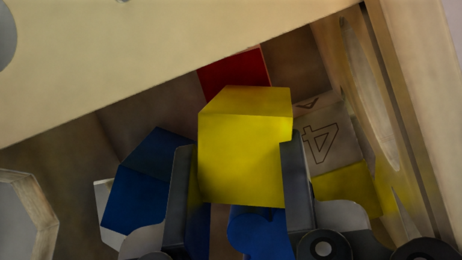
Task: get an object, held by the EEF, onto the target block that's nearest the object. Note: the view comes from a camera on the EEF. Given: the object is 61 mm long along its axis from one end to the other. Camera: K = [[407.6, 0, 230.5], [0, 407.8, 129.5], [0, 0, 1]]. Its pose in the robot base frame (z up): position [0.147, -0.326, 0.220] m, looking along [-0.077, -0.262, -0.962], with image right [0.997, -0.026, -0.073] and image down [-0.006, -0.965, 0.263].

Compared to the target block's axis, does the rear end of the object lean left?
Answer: yes

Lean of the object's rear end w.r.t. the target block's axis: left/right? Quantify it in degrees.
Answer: 3° left

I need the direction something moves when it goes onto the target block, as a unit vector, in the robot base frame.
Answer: [0.00, 0.00, -1.00]

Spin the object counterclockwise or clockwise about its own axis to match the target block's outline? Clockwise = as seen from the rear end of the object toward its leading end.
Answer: counterclockwise

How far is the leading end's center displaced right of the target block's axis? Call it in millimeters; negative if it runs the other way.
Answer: 4

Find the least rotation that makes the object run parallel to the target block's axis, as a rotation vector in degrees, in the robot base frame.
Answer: [0, 3, 0]

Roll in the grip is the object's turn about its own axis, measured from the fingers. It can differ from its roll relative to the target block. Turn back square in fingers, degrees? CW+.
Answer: -14°

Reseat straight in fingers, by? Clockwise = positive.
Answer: -14°

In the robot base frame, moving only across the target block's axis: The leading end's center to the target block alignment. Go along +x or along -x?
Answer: -x

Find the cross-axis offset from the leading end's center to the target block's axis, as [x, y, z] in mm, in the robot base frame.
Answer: [-4.4, -0.5, 0.0]

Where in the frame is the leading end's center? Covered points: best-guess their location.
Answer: [256, 119]

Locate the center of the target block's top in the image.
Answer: [246, 120]

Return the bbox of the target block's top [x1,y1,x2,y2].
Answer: [195, 48, 290, 184]

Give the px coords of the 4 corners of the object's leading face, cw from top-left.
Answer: [226, 84], [289, 87], [285, 154], [224, 150]

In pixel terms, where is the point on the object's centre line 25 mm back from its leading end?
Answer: [251, 135]

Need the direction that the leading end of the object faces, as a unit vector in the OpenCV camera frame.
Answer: [0.13, -0.26, 0.96]

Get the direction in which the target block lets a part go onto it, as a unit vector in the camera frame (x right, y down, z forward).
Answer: [0.07, -0.26, 0.96]

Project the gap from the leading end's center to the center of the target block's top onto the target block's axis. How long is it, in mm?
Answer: Can't tell exactly when looking along the axis: about 0 to 16 mm. A look from the side would settle it.

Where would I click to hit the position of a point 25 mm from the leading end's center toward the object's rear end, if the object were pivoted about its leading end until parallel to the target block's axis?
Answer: [255, 135]

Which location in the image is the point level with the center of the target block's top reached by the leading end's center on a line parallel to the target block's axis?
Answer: [256, 119]
